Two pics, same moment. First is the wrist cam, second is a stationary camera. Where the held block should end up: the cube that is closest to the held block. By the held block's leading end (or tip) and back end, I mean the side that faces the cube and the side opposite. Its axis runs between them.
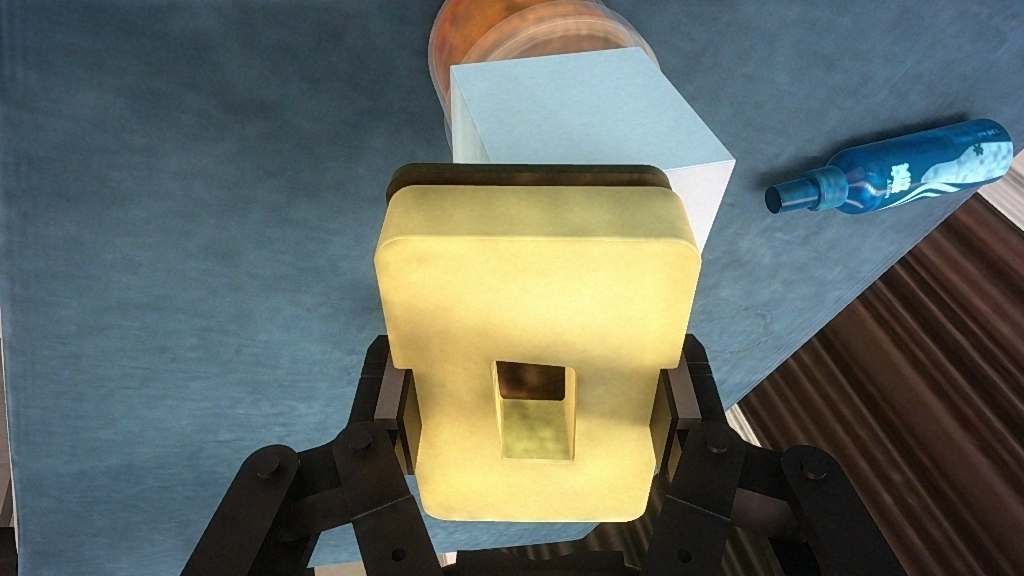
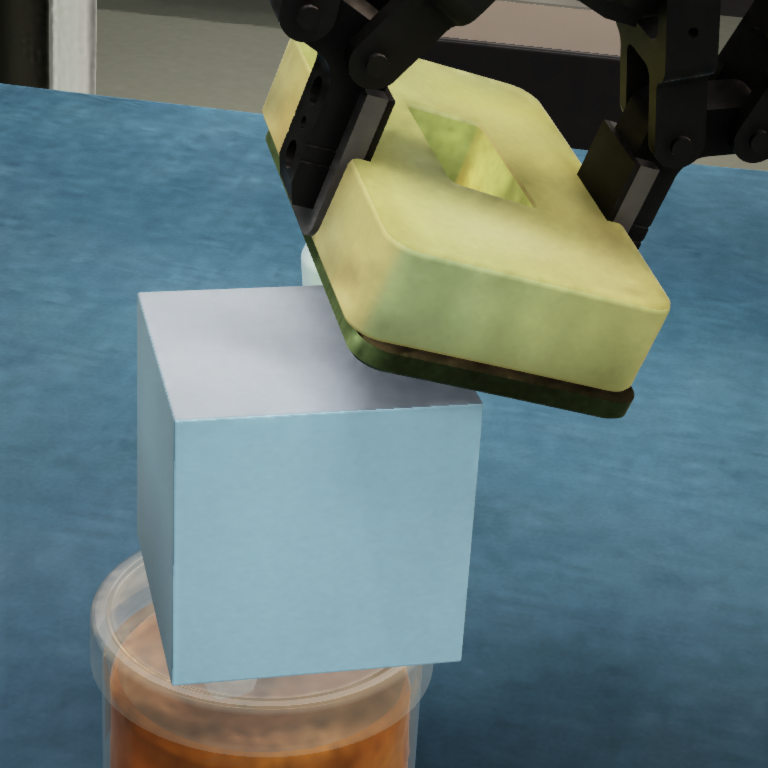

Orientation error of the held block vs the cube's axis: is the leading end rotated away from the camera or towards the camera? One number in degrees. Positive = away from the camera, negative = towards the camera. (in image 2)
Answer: +4
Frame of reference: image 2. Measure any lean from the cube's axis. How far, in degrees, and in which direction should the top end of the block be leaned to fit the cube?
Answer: 18° to the left
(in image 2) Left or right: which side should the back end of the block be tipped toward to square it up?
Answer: Left
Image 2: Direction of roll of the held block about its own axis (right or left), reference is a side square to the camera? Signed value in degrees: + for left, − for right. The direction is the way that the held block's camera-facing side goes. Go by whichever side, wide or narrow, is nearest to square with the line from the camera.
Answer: -26
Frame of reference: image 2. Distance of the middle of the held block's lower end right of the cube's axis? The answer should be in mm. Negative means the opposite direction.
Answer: +29.8
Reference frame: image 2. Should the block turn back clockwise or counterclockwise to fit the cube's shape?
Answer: clockwise
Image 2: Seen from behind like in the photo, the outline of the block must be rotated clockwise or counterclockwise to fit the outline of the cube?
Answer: clockwise
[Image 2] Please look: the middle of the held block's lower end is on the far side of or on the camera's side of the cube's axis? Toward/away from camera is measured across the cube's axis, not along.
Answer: far side
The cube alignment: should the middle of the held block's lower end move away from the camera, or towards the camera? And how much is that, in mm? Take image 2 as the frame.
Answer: towards, 8.6 mm
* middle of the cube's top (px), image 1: (606, 265)
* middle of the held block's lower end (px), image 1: (528, 328)
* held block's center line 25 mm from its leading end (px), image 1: (529, 394)
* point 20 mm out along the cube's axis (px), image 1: (631, 312)
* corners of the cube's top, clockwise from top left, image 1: (502, 194), (738, 158), (680, 315), (496, 352)
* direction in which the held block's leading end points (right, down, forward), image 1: [0.01, -0.64, 0.76]
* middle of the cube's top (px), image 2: (302, 344)
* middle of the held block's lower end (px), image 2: (433, 268)
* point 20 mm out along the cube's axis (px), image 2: (305, 266)
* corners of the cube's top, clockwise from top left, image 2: (135, 291), (411, 280), (486, 403), (173, 420)
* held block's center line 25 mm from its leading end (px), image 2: (474, 177)
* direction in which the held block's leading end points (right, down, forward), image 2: [-0.36, 0.81, 0.47]
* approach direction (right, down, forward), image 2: [-0.06, 0.90, 0.44]
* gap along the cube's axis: 17.6 mm
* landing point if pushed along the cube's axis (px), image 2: (428, 336)
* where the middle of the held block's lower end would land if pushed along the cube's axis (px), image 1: (512, 284)
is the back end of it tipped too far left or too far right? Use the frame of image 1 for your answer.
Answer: left
